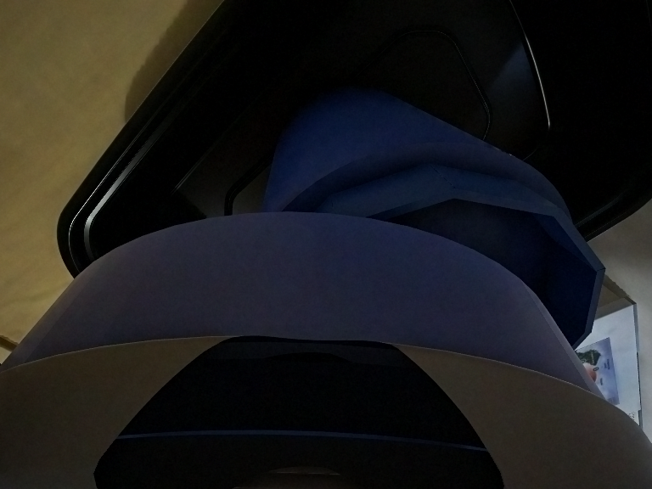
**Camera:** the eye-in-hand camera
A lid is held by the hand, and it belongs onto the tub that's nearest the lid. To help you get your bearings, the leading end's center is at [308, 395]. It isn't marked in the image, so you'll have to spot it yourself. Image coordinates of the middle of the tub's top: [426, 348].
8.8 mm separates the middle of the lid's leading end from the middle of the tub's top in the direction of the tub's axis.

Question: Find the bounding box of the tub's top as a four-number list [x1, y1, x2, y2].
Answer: [256, 194, 601, 436]
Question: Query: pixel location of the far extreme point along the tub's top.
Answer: [432, 433]
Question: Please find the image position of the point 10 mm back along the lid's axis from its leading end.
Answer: [304, 468]
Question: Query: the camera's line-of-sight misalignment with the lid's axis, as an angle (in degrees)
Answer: 67
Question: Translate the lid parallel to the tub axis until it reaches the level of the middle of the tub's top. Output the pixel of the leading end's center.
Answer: [306, 351]
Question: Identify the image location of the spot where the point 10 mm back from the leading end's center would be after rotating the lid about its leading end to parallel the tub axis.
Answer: [309, 464]
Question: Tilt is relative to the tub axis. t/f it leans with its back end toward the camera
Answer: false
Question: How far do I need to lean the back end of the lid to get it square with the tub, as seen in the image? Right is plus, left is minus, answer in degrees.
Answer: 7°
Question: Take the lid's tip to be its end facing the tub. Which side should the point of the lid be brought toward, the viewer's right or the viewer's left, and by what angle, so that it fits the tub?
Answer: The viewer's left, 7°
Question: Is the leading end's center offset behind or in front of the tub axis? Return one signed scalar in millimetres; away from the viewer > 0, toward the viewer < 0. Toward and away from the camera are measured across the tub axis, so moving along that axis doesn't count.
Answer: -6.2
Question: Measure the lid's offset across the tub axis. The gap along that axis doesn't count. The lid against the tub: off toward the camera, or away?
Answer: toward the camera
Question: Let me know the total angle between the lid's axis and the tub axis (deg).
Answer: 10
